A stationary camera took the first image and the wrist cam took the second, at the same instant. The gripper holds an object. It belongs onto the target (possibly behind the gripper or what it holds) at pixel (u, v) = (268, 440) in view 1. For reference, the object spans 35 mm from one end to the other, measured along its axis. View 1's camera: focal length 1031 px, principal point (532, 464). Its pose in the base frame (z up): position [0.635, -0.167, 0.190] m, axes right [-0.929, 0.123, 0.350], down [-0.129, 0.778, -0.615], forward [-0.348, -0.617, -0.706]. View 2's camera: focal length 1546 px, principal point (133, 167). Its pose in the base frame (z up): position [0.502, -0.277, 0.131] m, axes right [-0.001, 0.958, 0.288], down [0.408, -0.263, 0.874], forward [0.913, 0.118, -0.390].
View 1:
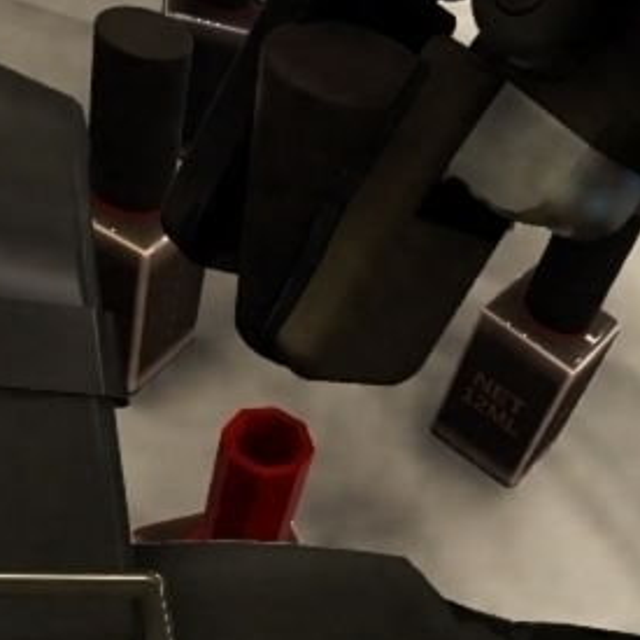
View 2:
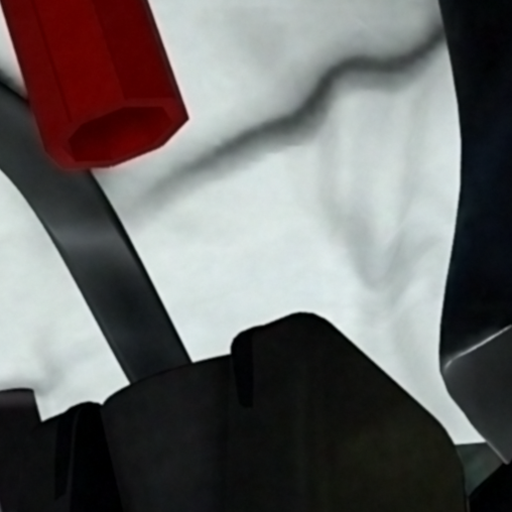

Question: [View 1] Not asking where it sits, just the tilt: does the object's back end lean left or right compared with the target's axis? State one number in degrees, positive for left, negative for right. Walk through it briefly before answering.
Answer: Leading end at (305, 326)
30 mm back along its center line: (341, 104)
If it were straight, that would be at (361, 117)
The difference has a component of 23.3 px left
At about 10.07 px/mm, that's 23.3 / 10.07 = 2.3 mm
Its back end leans asin(2.3 / 30) = 4° that way, so its leading end points right
Final answer: 4

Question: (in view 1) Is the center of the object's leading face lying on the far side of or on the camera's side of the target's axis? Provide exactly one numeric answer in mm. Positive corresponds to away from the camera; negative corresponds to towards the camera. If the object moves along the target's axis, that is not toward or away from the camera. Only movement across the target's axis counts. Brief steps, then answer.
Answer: View 1: leading end at (305, 326), target at (268, 440)
View 2: leading end at (203, 381), target at (117, 134)
Let g be the gap along the axis, d the offset away from view 1's camera, and s the offset to the right in view 1
s ≈ 0.7 mm
In view 1 it looks 14.7 mm out along the axis: 0.65 g + 0.76 d = 14.7
In view 2 it looks 20.4 mm out along the axis: 0.91 g - 0.12 d - 0.39 s = 20.4
Solving: g = 22.7 mm, d = -0.1 mm
Final answer: -0.1

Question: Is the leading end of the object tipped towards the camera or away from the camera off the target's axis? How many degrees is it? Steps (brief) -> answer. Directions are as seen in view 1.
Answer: Leading end at (305, 326)
30 mm back along its center line: (341, 104)
If it were straight, that would be at (361, 117)
The difference has a component of 7.2 px away from the camera
At about 5.26 px/mm, that's 7.2 / 5.26 = 1.4 mm
Its back end leans asin(1.4 / 30) = 3° that way, so its leading end points towards the camera
Final answer: towards, 3 deg

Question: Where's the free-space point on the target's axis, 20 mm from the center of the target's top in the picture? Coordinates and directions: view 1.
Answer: (295, 338)

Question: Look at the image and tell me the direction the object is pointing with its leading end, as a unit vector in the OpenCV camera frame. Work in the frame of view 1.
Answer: [-0.28, 0.67, 0.69]

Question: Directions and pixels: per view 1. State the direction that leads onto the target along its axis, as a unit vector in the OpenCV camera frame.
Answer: [-0.35, 0.62, 0.71]

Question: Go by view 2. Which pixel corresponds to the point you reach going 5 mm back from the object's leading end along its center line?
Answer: (219, 443)

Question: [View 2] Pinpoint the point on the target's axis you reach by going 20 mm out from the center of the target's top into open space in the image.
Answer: (189, 353)

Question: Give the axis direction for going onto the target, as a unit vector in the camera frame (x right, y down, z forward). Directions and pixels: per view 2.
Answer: [-0.29, -0.87, 0.39]

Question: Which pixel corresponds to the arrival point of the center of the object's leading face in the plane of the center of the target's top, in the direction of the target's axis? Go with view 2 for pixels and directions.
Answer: (121, 130)

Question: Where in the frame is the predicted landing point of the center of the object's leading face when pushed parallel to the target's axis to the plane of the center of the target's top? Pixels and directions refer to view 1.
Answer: (273, 442)
